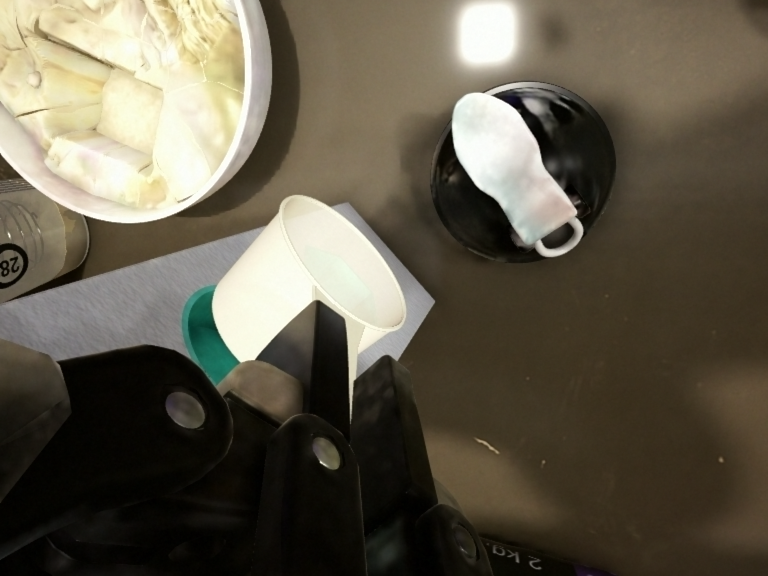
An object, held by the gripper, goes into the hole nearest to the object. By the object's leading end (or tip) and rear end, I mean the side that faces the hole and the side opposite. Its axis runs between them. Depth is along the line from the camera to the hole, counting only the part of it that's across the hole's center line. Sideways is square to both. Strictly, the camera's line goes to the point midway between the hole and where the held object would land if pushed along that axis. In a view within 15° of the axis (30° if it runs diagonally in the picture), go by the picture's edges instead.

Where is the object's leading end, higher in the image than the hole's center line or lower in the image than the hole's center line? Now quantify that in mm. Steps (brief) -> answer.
Leading end at (270, 332), hole at (255, 347)
Gap along the axis ≈ 6.8 mm
Pushed straight in, it lands at (257, 344)
Its miss has a component of 1.1 px toward the top of the picture
Scale that way ≈ 3.12 px/mm
Offset = 1.1 / 3.12 = 0.4 mm
Final answer: 0.4 mm higher

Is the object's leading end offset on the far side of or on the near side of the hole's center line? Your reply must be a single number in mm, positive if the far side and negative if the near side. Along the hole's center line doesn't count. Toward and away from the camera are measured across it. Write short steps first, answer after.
Leading end at (270, 332), hole at (255, 347)
Gap along the axis ≈ 6.8 mm
Pushed straight in, it lands at (257, 344)
Its miss has a component of 3.7 px to the far side
Scale that way ≈ 1.94 px/mm
Offset = 3.7 / 1.94 = 1.9 mm
Final answer: 1.9
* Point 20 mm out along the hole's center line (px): (294, 310)
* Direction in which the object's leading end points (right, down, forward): [-0.71, 0.60, 0.37]
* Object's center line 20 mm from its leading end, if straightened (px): (310, 294)
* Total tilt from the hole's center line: 1°
